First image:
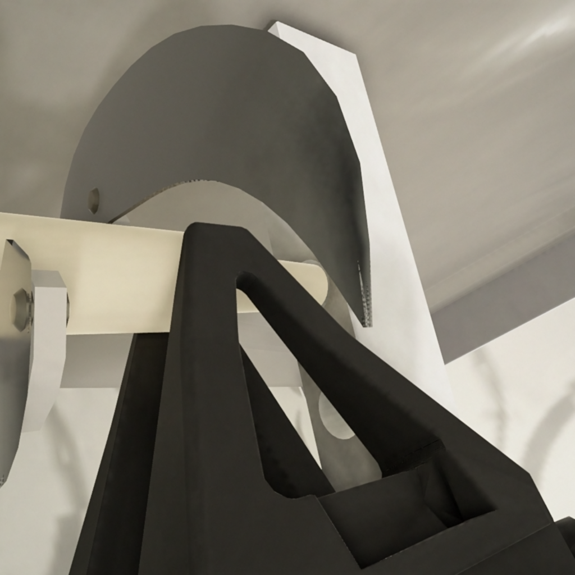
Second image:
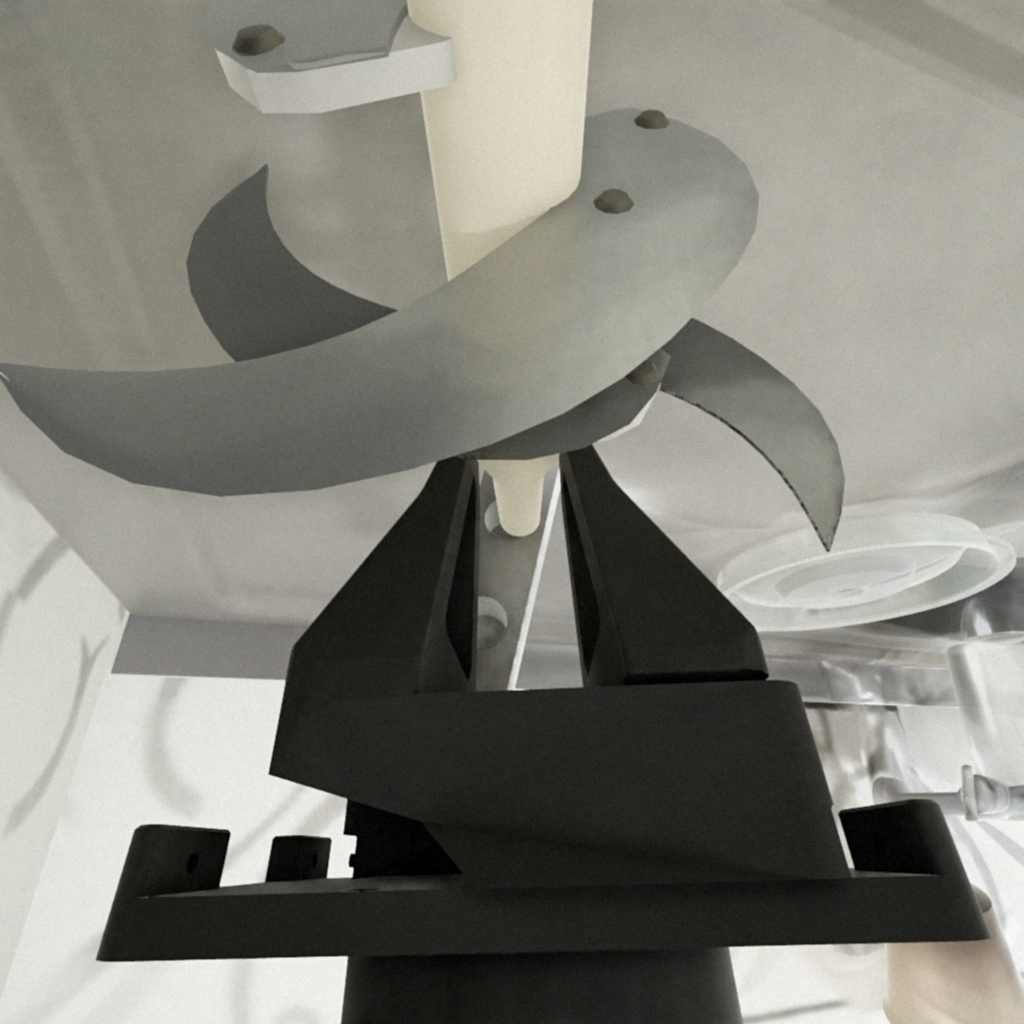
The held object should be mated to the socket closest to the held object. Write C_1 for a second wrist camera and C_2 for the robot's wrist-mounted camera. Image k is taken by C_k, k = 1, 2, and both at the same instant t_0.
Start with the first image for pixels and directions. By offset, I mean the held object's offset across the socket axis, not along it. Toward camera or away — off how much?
4 mm toward the camera.
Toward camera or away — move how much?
4 mm away from the camera.
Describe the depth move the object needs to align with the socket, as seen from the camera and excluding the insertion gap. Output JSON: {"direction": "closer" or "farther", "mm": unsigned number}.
{"direction": "farther", "mm": 4}
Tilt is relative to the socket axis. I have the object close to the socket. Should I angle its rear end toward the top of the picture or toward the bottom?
Bottom
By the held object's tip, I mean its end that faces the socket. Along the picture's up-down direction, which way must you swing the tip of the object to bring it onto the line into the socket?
Upward
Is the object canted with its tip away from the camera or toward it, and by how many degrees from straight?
Tip toward the camera, 3°
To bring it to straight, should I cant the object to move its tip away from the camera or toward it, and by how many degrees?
Tip away from the camera, 3°
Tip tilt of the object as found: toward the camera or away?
As found, the tip is tilted 3° toward the camera.
